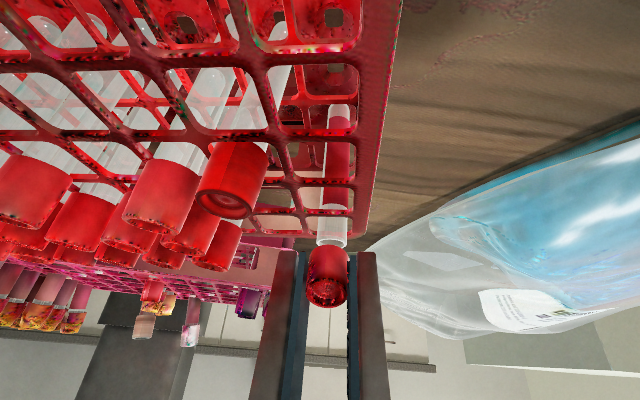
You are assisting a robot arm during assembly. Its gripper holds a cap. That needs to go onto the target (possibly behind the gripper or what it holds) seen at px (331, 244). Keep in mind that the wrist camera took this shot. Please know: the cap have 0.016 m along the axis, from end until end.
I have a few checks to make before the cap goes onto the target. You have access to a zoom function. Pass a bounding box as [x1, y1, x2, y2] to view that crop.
[280, 220, 380, 320]
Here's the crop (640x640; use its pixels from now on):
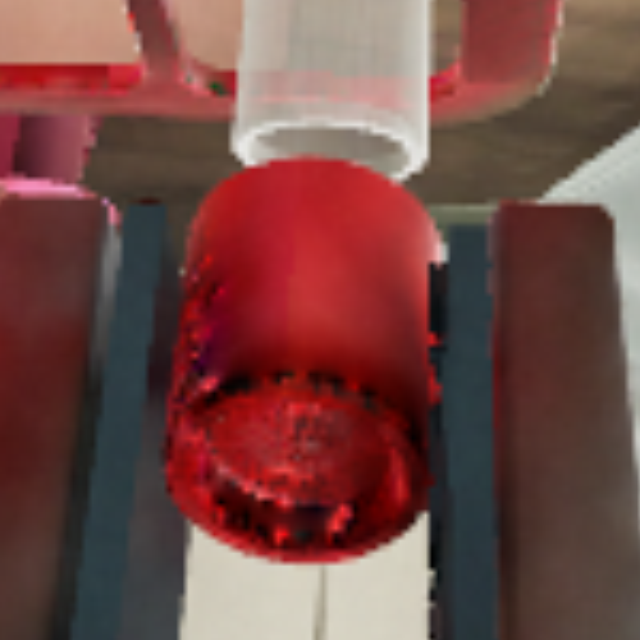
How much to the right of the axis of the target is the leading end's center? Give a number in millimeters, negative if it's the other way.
-1
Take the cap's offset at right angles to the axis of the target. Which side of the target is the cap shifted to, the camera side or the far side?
The far side, 2 mm.
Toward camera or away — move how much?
2 mm toward the camera.
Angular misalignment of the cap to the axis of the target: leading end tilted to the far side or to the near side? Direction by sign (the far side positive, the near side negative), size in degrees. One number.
28
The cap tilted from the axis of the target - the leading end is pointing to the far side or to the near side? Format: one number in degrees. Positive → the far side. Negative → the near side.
28
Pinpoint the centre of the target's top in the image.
[329, 155]
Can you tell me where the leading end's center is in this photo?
[314, 248]
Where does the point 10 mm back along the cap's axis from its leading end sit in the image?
[304, 382]
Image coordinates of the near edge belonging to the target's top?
[331, 118]
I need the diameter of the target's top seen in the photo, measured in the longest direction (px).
197
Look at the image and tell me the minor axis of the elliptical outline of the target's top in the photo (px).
71
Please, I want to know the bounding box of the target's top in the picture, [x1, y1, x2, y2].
[231, 117, 428, 190]
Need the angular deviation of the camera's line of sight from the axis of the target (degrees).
69
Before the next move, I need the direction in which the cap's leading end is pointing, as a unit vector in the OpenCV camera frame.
[0.08, -0.53, 0.85]
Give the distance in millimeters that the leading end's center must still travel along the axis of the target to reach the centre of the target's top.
5 mm
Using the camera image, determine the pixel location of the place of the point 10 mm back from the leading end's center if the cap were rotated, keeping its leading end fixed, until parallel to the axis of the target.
[304, 426]
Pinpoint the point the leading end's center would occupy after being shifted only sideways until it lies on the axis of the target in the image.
[324, 237]
